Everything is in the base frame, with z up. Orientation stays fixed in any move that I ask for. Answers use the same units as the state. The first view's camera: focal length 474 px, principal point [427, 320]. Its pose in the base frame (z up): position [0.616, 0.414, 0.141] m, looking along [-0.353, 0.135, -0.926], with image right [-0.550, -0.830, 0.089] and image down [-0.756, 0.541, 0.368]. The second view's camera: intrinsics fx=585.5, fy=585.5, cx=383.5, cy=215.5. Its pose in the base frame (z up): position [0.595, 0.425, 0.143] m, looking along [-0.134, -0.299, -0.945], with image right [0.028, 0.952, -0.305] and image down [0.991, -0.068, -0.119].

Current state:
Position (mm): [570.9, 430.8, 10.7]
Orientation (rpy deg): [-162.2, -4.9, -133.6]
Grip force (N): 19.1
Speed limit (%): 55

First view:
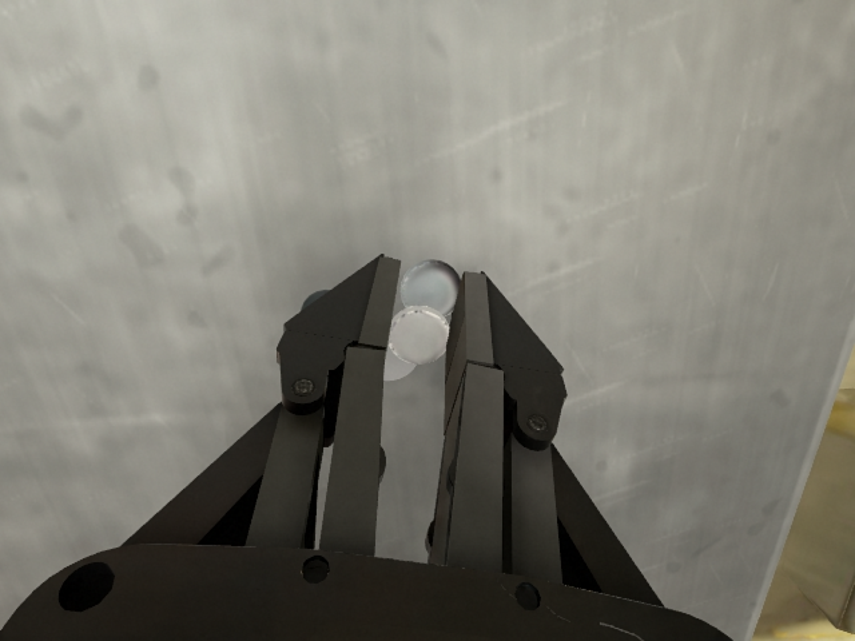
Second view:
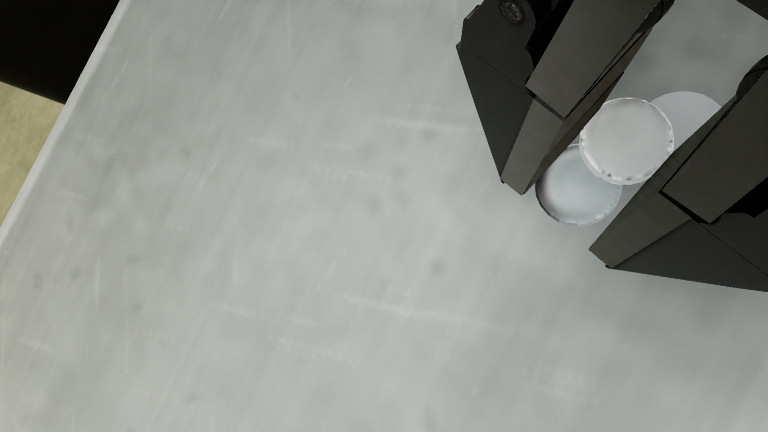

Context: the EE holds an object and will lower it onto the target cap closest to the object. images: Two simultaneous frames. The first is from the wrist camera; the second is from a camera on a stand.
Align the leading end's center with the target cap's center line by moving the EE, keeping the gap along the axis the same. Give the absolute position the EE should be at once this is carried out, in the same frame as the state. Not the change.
[578.7, 420.4, 10.7]
